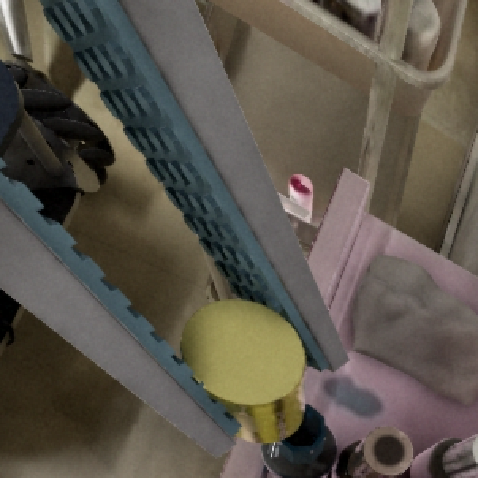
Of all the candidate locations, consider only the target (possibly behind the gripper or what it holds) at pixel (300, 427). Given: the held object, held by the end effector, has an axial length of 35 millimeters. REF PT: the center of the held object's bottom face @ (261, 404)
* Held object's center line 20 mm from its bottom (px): (254, 379)
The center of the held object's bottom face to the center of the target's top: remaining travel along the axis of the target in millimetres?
Unclear when looking along the axis: about 9 to 25 mm. A look from the side would settle it.
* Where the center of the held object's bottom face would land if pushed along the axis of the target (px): (267, 423)
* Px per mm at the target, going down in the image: 3.1
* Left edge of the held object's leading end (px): (214, 399)
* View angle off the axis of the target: 13°
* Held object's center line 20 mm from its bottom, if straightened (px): (253, 380)
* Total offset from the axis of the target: 9.4 mm
